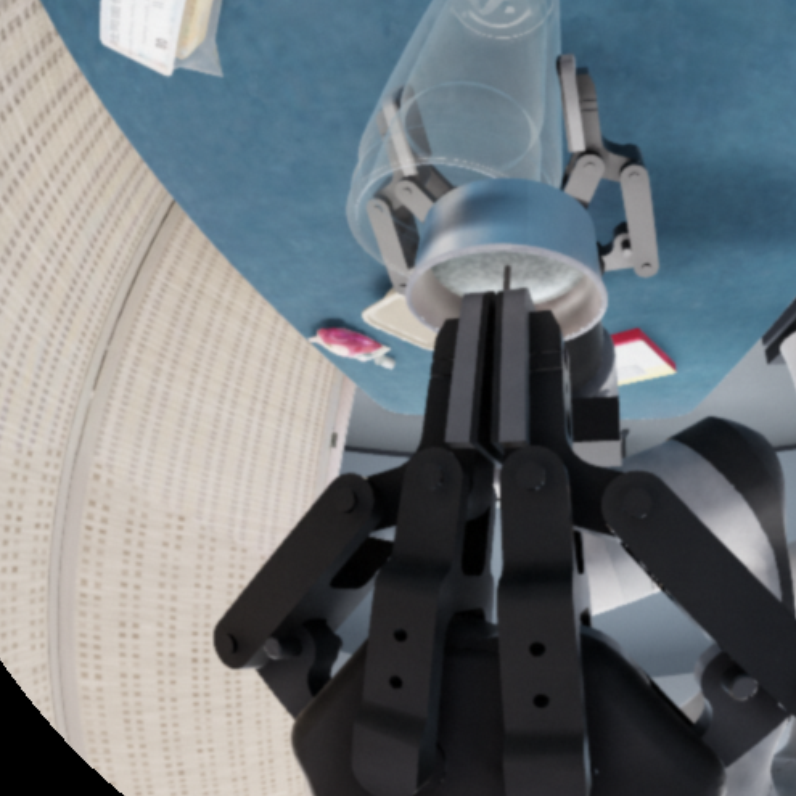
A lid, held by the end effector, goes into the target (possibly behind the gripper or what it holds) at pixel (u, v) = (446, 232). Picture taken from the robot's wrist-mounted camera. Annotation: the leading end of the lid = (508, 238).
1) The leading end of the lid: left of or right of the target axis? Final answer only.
right

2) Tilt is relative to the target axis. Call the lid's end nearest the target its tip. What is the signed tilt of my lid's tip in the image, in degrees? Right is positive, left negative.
-2°

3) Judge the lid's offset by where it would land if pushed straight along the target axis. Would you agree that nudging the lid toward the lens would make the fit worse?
Yes

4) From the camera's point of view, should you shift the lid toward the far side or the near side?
The far side

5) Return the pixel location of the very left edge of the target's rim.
(357, 222)

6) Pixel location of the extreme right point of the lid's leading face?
(591, 248)

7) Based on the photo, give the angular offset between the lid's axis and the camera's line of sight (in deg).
52

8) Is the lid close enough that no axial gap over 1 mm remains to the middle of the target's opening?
no

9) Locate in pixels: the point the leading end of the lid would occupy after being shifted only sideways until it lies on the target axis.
(444, 245)

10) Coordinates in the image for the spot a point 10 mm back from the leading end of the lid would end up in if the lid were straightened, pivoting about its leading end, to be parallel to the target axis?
(506, 269)

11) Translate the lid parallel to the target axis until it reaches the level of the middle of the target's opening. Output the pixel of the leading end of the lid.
(509, 225)
